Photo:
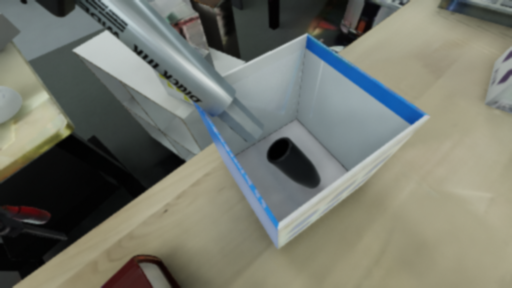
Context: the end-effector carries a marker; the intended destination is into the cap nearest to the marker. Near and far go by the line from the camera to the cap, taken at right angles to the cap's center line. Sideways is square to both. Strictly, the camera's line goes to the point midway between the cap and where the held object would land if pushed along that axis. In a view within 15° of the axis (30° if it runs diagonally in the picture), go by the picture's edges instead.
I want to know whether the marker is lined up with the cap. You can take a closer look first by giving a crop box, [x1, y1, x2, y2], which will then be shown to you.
[170, 50, 320, 200]
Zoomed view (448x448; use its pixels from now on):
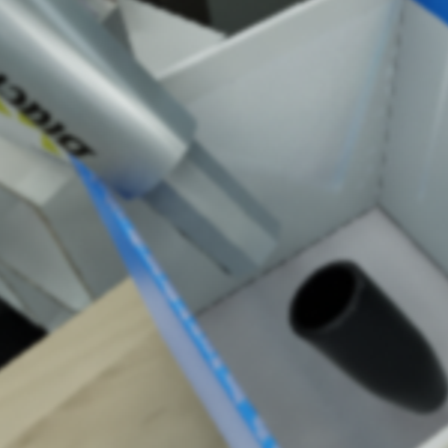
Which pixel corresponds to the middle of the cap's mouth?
(323, 297)
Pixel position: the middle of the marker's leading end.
(252, 247)
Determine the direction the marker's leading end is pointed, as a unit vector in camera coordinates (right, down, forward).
[0.64, 0.56, 0.52]
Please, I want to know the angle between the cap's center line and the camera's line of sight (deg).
53°
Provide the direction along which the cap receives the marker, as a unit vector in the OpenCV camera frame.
[0.64, 0.56, 0.52]
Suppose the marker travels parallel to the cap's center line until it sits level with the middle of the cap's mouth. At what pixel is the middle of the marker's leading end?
(313, 303)
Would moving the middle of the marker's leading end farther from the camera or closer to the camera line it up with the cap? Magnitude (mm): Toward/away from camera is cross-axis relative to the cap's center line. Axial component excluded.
Closer, 1 mm
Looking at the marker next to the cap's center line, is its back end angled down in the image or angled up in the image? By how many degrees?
0°
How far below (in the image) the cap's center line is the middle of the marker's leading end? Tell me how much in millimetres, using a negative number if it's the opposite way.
3
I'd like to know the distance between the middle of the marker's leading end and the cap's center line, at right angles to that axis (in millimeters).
3 mm
